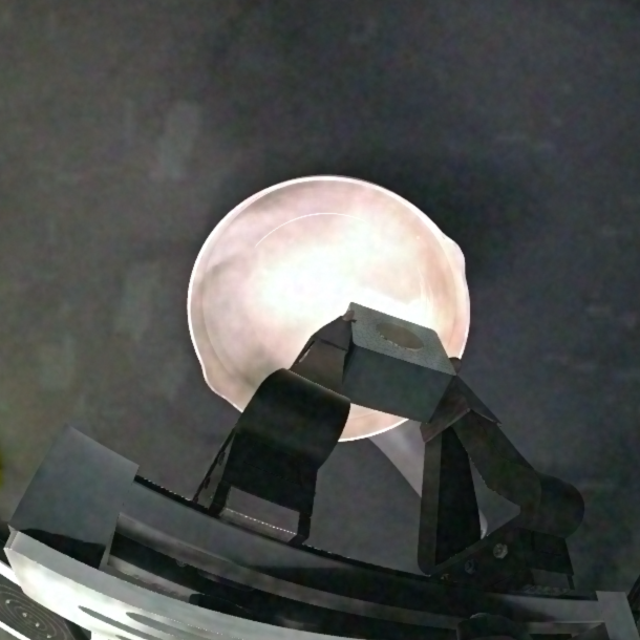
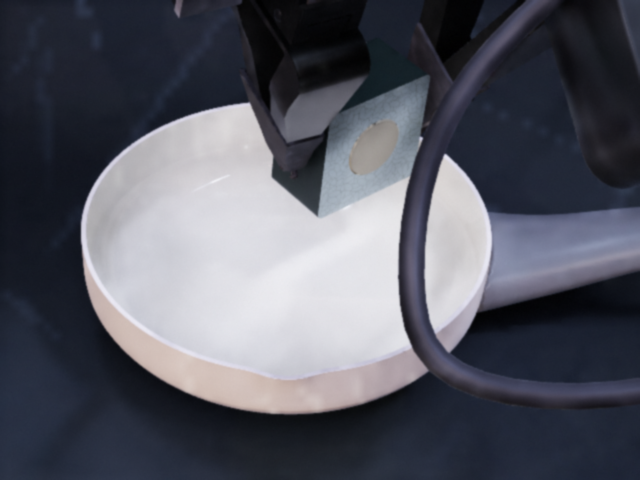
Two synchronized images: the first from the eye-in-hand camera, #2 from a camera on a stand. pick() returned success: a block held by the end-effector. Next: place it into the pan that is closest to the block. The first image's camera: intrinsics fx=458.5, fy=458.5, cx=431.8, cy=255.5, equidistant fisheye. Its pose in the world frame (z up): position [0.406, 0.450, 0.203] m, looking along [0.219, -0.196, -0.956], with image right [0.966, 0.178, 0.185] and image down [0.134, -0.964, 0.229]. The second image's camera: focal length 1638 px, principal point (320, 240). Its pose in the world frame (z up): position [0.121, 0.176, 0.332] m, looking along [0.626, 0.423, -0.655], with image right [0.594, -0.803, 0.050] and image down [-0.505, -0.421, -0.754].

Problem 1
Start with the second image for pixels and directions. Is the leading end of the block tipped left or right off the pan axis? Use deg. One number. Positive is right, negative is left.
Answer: -3
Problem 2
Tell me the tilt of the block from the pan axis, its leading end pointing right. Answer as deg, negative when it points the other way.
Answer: -3
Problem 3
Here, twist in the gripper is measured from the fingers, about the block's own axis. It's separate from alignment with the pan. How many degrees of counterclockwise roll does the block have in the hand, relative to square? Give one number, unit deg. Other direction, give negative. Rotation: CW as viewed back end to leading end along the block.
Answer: 9
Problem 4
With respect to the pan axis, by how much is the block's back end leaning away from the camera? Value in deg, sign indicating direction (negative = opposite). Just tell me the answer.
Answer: -1
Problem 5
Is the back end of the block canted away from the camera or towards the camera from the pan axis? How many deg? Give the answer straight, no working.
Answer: towards, 1°
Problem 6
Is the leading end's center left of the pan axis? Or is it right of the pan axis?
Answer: right
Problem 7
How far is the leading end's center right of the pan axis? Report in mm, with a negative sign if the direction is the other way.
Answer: 16.1
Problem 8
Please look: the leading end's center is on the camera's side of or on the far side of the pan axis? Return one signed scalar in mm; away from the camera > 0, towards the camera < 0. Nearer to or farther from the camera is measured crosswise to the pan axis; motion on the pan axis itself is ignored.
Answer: 17.8
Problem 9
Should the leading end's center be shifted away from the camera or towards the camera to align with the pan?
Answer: towards
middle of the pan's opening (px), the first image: (325, 320)
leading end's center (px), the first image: (383, 338)
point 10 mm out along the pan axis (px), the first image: (324, 330)
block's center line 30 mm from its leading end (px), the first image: (392, 377)
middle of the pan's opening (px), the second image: (283, 225)
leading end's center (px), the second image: (342, 177)
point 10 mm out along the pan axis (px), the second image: (284, 197)
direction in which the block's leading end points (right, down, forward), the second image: [-0.10, 0.74, 0.66]
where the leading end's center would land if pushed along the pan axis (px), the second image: (341, 188)
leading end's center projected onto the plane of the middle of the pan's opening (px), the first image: (382, 334)
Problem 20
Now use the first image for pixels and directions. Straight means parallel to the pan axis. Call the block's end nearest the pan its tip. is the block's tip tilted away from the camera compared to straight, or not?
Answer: no
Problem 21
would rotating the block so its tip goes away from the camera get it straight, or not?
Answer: yes
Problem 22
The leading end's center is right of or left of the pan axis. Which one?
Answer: right
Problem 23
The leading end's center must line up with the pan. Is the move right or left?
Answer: left
